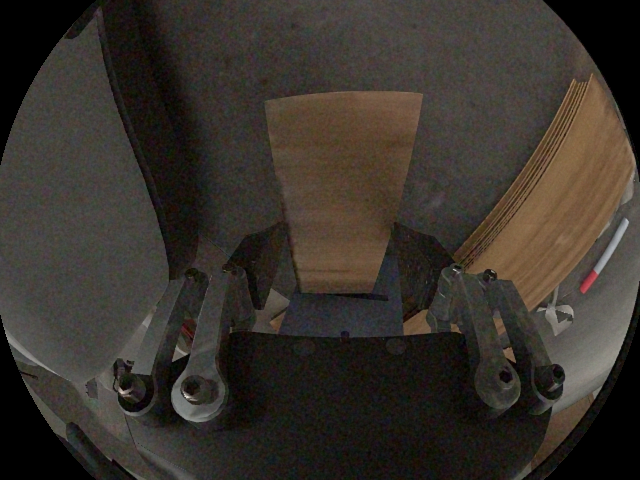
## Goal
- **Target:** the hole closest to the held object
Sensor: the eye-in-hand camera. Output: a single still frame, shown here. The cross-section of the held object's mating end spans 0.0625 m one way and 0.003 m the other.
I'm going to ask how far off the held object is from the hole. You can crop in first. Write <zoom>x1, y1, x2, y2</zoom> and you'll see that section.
<zoom>220, 20, 560, 360</zoom>
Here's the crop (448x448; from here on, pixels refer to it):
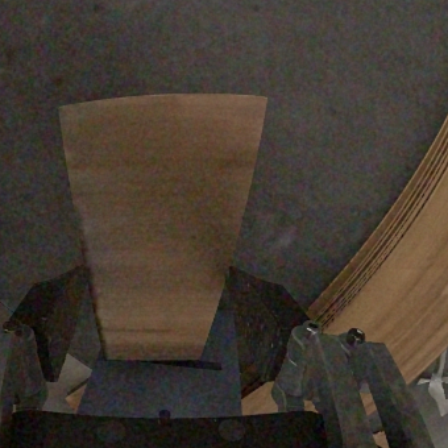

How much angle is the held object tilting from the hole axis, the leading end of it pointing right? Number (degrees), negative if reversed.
-1.4
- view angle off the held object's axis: 28.1°
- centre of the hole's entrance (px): [172, 361]
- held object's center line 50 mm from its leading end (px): [155, 313]
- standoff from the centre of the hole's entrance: 1 mm
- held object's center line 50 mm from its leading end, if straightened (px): [155, 297]
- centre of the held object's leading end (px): [151, 359]

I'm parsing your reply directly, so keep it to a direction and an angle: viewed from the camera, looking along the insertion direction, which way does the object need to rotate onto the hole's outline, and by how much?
clockwise 9.0°

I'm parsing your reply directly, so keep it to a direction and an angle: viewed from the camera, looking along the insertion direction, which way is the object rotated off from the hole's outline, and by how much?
counterclockwise 9.0°

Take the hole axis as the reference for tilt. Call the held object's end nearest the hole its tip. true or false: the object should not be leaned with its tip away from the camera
true

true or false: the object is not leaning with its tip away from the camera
false
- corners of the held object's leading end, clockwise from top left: [104, 356], [198, 357], [199, 361], [104, 360]
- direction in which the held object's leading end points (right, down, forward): [0.02, 0.66, 0.75]
